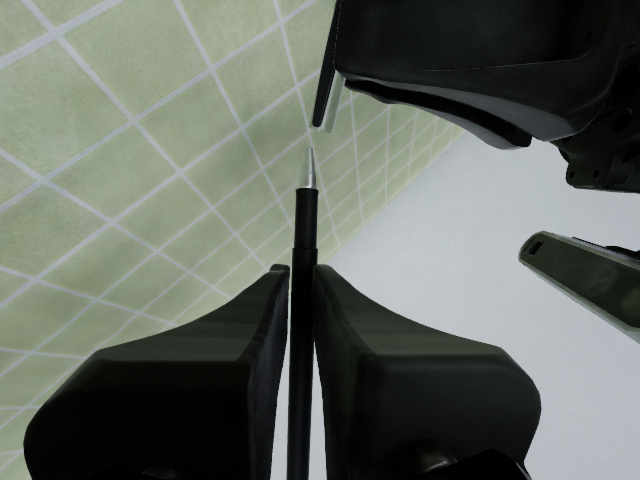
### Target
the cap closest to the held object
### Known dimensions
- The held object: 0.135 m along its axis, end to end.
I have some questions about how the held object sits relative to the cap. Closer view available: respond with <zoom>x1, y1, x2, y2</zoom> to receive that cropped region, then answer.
<zoom>230, 100, 360, 230</zoom>
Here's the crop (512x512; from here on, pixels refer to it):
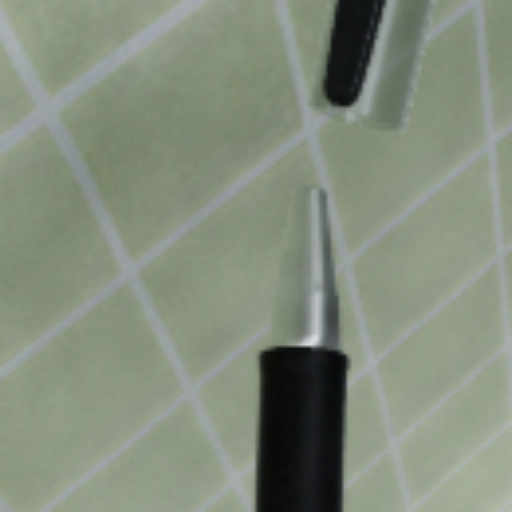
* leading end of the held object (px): [309, 190]
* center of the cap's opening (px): [356, 119]
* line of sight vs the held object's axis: 72°
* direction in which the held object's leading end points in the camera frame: [0.03, -1.00, 0.01]
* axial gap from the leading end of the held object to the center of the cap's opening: 7.6 mm
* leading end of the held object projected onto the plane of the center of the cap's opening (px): [327, 105]
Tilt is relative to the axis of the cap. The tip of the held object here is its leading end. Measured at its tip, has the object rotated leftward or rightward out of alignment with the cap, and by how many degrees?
Leftward, 11°
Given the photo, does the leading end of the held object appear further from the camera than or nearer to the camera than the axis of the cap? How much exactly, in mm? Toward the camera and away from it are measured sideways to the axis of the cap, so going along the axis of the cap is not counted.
Hard to tell from this view: somewhere between 8.0 mm nearer and 7.0 mm further. I'd look again from closer, or from another side.
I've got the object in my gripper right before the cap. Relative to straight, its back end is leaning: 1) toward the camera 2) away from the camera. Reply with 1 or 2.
1
